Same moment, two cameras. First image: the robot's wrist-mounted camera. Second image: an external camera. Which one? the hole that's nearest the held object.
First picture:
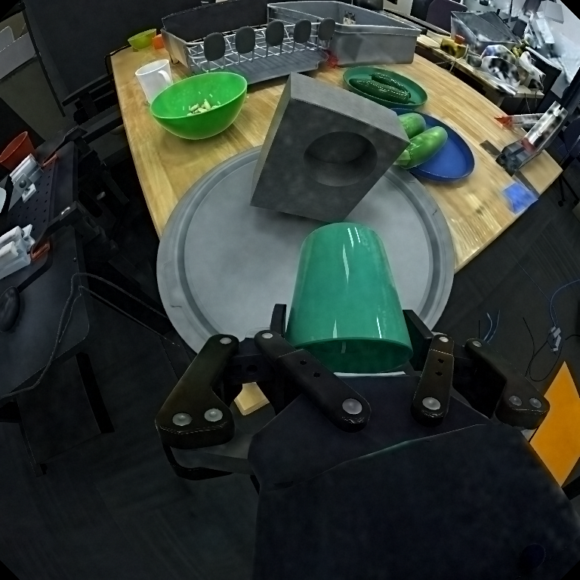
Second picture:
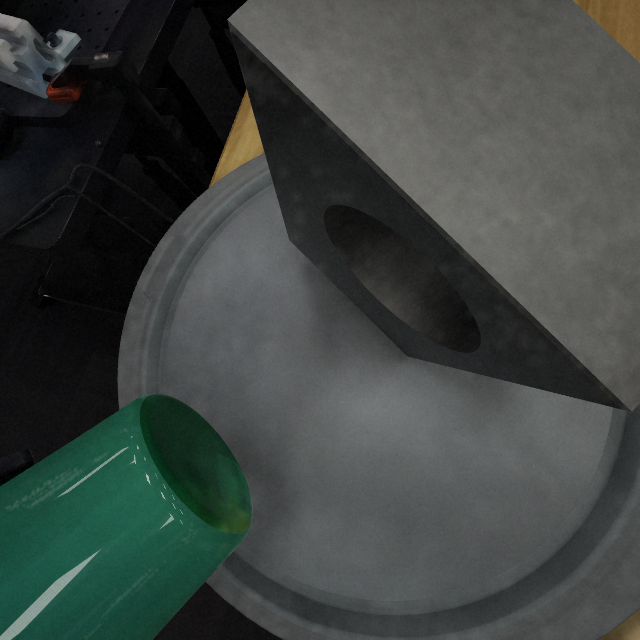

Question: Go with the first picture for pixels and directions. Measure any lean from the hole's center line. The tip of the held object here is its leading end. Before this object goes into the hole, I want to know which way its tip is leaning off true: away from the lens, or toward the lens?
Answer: Away from the lens

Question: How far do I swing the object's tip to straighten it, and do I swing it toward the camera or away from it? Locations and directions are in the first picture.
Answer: 8°, toward the camera

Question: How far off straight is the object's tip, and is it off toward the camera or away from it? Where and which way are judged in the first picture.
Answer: 8°, away from the camera

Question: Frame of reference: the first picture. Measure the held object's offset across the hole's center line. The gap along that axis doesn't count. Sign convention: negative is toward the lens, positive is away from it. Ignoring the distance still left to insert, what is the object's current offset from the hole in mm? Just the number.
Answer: 3

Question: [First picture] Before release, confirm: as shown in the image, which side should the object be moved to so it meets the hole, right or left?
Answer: Right

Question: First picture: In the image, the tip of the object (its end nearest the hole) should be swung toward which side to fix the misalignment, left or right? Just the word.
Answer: left
